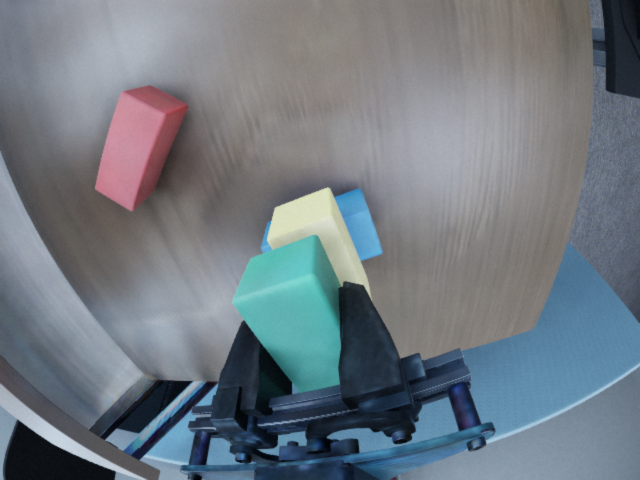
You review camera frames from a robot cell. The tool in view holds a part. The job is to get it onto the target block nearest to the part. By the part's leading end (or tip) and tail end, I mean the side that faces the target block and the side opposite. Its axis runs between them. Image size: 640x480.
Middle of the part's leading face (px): (312, 302)
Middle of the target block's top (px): (326, 282)
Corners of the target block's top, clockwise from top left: (264, 239), (333, 214), (376, 315), (321, 331)
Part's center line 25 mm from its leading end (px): (309, 343)
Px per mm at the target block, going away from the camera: 1.7
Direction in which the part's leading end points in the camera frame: [0.02, -0.44, 0.90]
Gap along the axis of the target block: 7.8 mm
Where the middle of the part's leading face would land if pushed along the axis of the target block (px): (312, 290)
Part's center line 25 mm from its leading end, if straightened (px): (312, 348)
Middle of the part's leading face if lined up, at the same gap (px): (327, 294)
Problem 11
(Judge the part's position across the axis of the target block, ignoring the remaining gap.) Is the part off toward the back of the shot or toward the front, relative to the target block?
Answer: Toward the back
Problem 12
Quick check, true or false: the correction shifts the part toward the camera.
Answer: True
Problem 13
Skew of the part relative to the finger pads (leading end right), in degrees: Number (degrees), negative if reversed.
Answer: 0.1
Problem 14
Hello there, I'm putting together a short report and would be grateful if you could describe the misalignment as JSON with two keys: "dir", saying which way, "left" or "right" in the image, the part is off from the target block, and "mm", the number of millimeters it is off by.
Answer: {"dir": "left", "mm": 6.4}
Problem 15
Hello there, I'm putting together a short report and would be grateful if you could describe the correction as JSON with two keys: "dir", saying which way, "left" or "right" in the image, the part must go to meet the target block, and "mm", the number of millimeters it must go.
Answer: {"dir": "right", "mm": 6.4}
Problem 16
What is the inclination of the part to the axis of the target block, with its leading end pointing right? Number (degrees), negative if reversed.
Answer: 1.8
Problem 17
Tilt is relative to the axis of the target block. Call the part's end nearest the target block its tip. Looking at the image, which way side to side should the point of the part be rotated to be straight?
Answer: Left
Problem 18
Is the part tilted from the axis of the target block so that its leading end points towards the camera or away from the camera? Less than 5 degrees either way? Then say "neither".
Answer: Away
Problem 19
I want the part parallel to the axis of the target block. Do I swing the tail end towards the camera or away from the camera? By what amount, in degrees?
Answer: Away, 7.0 degrees
